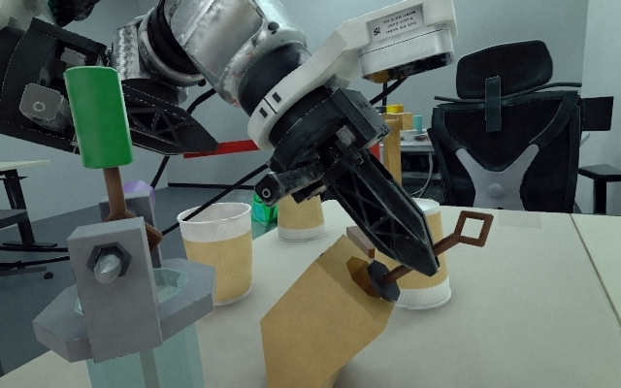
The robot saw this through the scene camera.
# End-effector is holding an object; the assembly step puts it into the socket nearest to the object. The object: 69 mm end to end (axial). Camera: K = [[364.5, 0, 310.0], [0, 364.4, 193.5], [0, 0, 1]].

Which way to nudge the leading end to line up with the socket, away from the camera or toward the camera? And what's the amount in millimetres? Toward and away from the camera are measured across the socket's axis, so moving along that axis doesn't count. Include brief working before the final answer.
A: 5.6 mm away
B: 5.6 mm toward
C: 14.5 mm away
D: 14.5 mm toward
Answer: Leading end at (381, 282), socket at (367, 277)
Gap along the axis ≈ 7.6 mm
Pushed straight in, it lands at (373, 290)
Its miss has a component of 4.5 px toward the camera
Scale that way ≈ 0.8 px/mm
Offset = 4.5 / 0.8 = 5.6 mm
=> A
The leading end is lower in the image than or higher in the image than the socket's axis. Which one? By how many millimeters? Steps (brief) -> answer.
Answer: Leading end at (381, 282), socket at (367, 277)
Gap along the axis ≈ 7.6 mm
Pushed straight in, it lands at (373, 290)
Its miss has a component of 13.6 px down in the image
Scale that way ≈ 1.78 px/mm
Offset = 13.6 / 1.78 = 7.6 mm
=> 7.6 mm lower
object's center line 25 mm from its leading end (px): (417, 260)
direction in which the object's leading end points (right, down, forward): [-0.69, 0.57, 0.45]
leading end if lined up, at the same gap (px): (375, 269)
